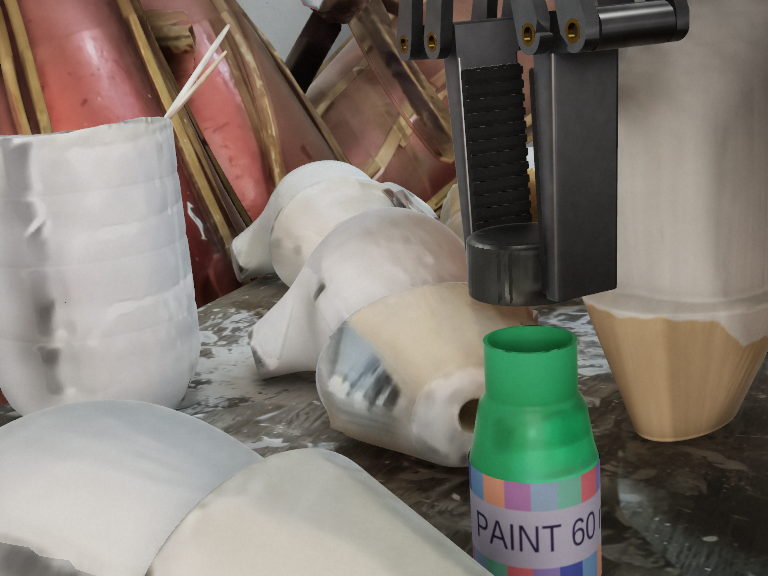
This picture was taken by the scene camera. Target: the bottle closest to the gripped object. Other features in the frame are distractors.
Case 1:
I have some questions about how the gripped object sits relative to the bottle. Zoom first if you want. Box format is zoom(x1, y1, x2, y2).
zoom(460, 190, 680, 410)
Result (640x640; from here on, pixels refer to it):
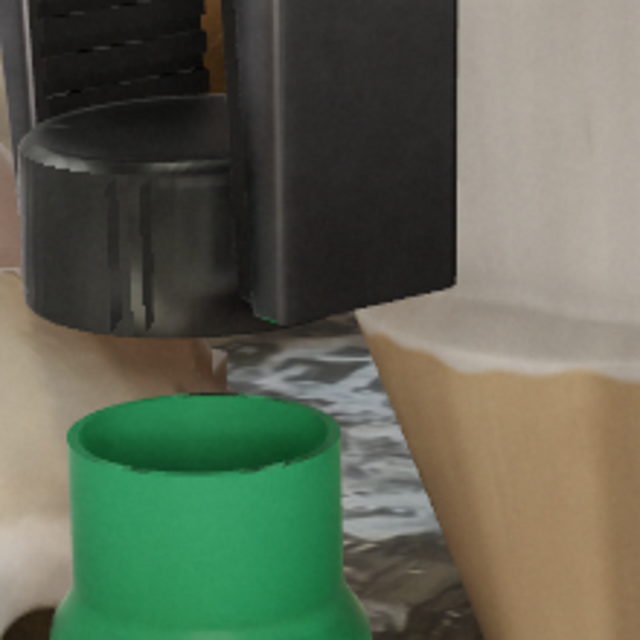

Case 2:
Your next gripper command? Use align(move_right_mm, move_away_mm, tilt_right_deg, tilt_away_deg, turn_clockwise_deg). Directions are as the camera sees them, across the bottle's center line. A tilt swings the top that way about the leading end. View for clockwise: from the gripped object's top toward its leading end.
align(0.3, -5.4, 0, 0, 0)
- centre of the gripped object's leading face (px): [195, 291]
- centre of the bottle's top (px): [202, 432]
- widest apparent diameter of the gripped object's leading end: 346 px
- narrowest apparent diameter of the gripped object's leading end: 91 px
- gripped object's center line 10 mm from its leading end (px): [191, 197]
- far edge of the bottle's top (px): [201, 392]
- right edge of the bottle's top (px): [342, 429]
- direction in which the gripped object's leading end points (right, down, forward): [0.08, 0.96, 0.25]
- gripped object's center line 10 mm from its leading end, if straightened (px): [192, 197]
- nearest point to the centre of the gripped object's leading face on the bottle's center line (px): [198, 305]
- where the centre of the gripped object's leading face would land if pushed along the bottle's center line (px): [199, 417]
